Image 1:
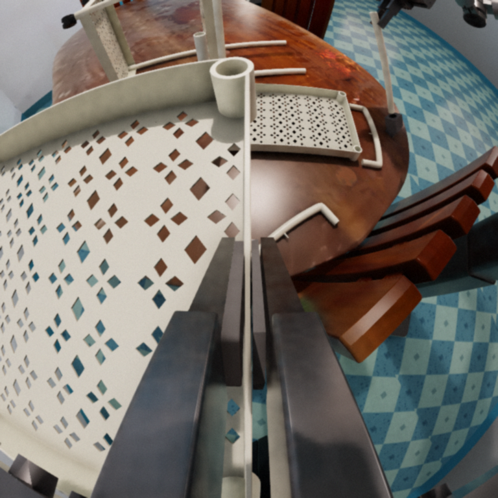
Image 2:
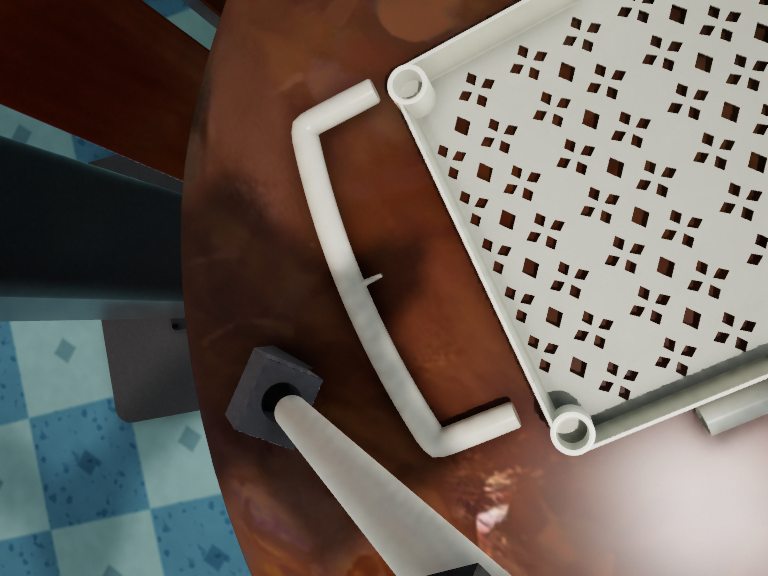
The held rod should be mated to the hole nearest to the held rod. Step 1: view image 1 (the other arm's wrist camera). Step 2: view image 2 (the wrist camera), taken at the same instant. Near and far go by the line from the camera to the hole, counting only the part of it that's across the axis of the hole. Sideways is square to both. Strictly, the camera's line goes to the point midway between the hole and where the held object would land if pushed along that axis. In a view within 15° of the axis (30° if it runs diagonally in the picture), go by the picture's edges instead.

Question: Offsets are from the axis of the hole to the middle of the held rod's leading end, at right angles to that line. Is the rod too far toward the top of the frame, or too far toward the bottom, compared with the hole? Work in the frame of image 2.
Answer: Too far toward the bottom
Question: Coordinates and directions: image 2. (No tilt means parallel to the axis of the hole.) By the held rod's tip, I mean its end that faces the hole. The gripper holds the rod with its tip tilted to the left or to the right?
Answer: The tip is tilted to the right.
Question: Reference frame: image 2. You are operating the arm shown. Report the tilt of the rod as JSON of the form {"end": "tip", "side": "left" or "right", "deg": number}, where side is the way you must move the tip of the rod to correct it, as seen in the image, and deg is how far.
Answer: {"end": "tip", "side": "left", "deg": 4.1}
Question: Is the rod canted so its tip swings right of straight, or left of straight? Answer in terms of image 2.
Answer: Right
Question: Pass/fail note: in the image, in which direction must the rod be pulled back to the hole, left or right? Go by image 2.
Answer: Left
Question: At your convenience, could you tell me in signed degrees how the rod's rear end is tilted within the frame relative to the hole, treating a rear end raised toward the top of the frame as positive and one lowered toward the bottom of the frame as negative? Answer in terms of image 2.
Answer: +3.7°
